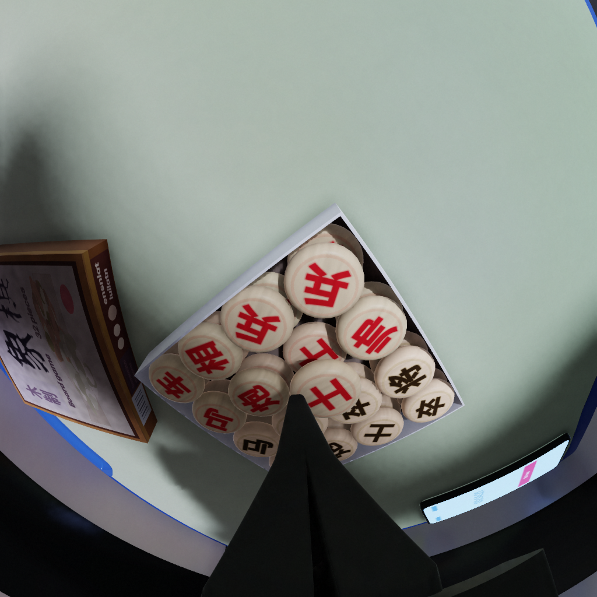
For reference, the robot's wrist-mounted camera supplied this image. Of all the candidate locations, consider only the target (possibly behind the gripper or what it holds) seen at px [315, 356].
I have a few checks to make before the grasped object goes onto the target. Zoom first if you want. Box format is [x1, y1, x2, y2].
[260, 280, 410, 430]
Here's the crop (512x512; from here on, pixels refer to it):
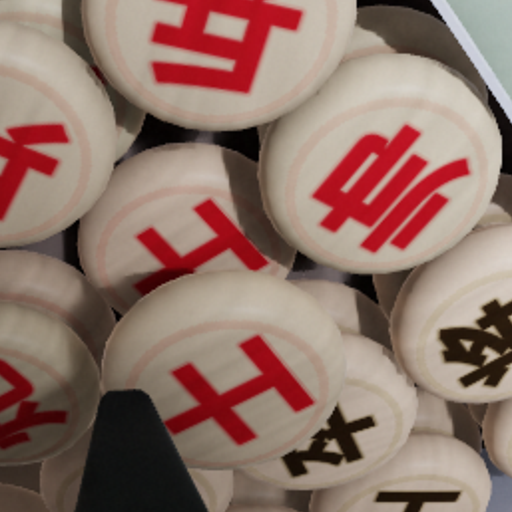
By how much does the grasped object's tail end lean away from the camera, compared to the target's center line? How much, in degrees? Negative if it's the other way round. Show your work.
If it were straight, the grasped object would be seen about 44° from end-on
It's seen about 41° from end-on
Its tail end leans 44 - 41 = 3° closer to the camera, so its leading end points farther from the camera
=> -3
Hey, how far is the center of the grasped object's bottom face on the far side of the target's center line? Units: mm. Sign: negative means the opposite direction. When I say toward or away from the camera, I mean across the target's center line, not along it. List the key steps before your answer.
Leading end at (221, 350), target at (188, 261)
Gap along the axis ≈ 11.0 mm
Pushed straight on, it lands at (217, 288)
Its miss has a component of 28.3 px farther from the camera
Scale that way ≈ 6.34 px/mm
Offset = 28.3 / 6.34 = 4.5 mm
=> 4.5
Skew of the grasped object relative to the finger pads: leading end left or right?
Right
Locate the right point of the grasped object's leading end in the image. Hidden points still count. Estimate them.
(332, 340)
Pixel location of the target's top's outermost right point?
(293, 254)
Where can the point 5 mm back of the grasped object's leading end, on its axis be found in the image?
(224, 380)
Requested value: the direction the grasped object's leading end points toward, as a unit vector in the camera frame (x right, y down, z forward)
[0.00, -0.42, 0.91]
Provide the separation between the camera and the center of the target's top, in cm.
12.0 cm
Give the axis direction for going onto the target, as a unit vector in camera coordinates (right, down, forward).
[0.02, -0.47, 0.88]
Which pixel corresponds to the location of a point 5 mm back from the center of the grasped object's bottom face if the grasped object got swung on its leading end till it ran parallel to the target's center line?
(223, 382)
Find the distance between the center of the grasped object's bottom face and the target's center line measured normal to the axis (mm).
5.5
